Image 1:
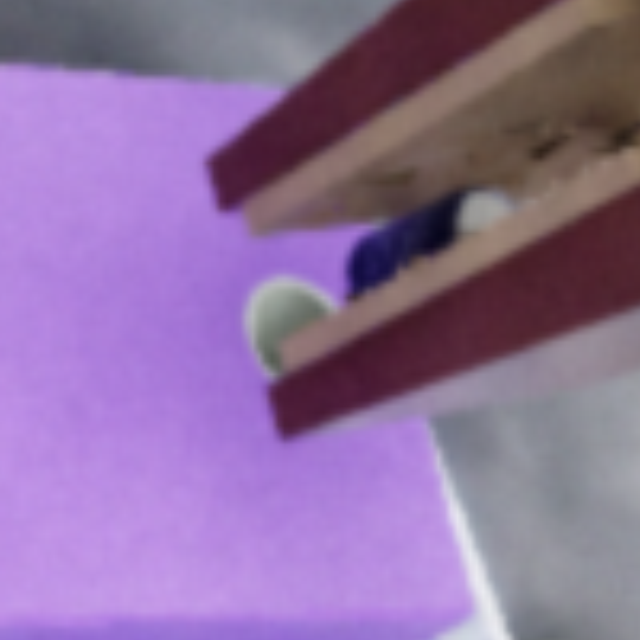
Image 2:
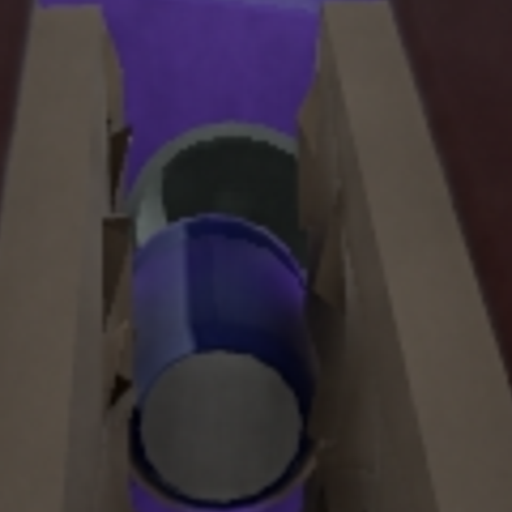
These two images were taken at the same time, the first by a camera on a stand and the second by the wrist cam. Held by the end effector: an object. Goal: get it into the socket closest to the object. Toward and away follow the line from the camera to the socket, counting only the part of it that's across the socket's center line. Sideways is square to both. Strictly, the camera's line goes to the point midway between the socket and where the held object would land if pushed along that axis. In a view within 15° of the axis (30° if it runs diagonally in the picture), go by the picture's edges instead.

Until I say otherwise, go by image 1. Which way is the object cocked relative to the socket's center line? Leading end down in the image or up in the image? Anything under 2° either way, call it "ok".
Up
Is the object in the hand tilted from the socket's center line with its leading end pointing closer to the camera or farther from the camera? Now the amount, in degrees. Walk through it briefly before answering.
Leading end at x=383, y=282
10 mm back along its center line: x=480, y=234
If it were straight, that would be at x=481, y=211
The difference has a component of 12.5 px closer to the camera
At about 11.29 px/mm, that's 12.5 / 11.29 = 1.1 mm
Its rear end leans asin(1.1 / 10) = 6° that way, so its leading end points farther from the camera
Answer: 6° farther
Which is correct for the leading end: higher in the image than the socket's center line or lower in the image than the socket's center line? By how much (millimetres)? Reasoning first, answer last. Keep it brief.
Leading end at x=383, y=282, socket at x=301, y=339
Gap along the axis ≈ 8.7 mm
Pushed straight in, it lands at x=302, y=341
Its miss has a component of 1.8 px down in the image
Scale that way ≈ 15.87 px/mm
Offset = 1.8 / 15.87 = 0.1 mm
Answer: 0.1 mm lower
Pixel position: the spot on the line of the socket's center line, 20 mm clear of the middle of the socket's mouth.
x=493, y=200
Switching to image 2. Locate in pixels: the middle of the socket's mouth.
x=235, y=233
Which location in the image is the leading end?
x=212, y=298
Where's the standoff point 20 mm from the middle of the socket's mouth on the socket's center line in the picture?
x=162, y=406
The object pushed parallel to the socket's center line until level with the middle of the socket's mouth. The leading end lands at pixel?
x=239, y=234
